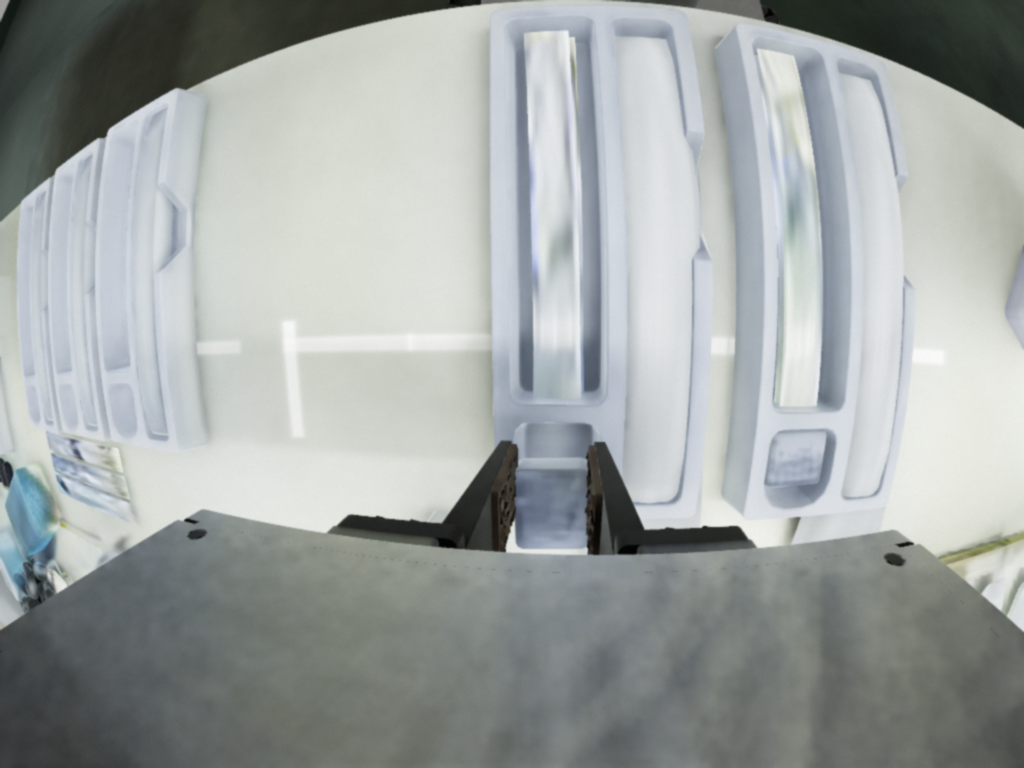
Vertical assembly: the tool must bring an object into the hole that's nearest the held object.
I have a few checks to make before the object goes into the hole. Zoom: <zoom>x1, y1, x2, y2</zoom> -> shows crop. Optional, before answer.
<zoom>460, 380, 650, 570</zoom>
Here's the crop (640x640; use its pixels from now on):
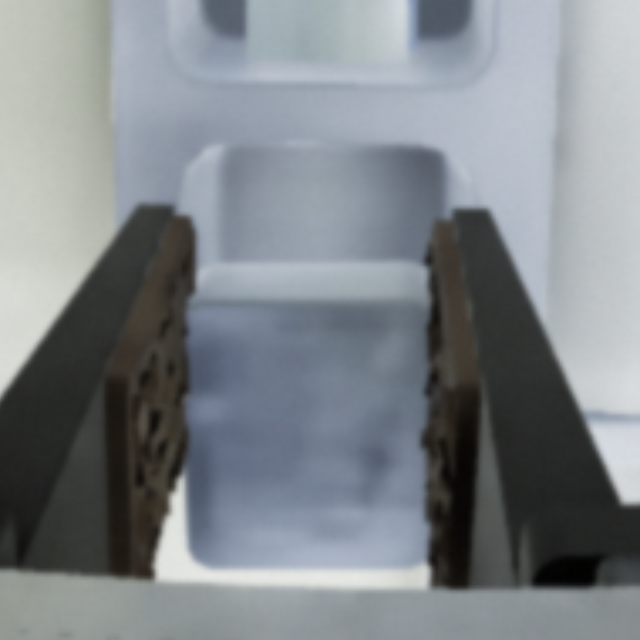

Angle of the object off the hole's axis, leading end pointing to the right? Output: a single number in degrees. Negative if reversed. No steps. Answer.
0.0

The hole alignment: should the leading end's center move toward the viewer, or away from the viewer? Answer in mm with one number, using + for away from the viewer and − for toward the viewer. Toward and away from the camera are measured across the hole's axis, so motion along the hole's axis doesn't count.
-6.9

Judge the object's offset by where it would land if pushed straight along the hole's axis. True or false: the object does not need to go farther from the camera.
True

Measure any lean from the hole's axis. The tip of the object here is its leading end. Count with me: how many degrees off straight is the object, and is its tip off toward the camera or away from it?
4.2 degrees, away from the camera.

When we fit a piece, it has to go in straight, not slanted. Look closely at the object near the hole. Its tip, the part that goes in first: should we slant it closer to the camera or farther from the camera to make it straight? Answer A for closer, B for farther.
A

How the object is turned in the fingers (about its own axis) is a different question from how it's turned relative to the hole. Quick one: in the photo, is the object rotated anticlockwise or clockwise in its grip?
It's rotated anticlockwise in its grip.

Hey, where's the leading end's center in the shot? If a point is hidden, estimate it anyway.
(314,388)

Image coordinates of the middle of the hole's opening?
(325,281)

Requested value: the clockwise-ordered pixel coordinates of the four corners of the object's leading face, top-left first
(194,260), (431,257), (429,508), (203,508)

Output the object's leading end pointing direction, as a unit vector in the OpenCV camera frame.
[0.13, -0.10, 0.99]

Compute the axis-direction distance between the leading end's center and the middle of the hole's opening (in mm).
17.9 mm

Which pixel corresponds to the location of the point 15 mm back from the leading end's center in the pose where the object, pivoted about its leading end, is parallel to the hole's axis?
(307,445)

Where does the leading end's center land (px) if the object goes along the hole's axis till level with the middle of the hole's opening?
(321,331)

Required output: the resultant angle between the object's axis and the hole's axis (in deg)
4.2°
